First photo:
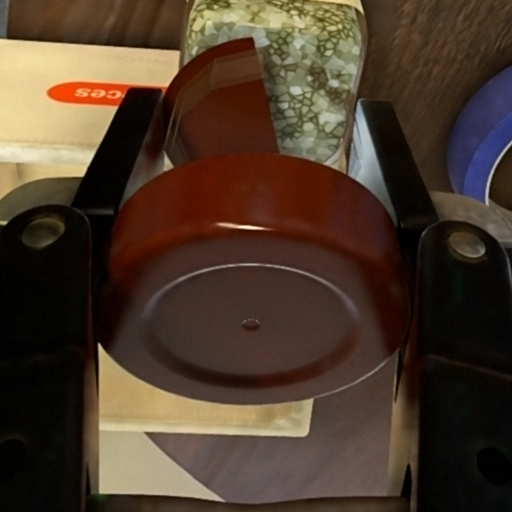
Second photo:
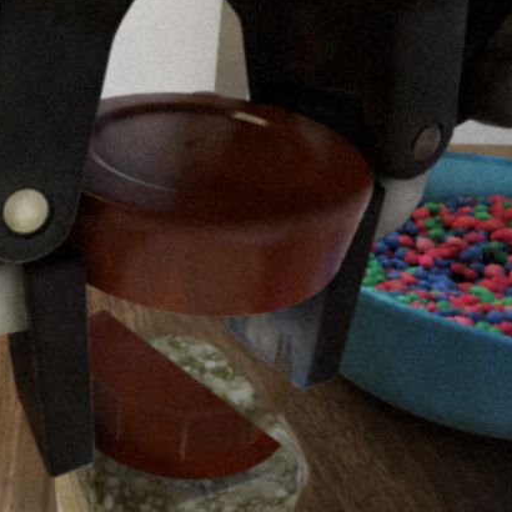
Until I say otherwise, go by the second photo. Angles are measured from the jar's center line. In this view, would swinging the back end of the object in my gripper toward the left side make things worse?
No
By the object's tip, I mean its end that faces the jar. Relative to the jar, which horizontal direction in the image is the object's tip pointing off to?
Left
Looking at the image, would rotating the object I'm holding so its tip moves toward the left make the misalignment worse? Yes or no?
Yes
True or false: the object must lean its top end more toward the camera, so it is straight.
False
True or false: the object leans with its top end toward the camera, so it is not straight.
True
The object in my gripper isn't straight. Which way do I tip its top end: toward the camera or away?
Away from the camera.
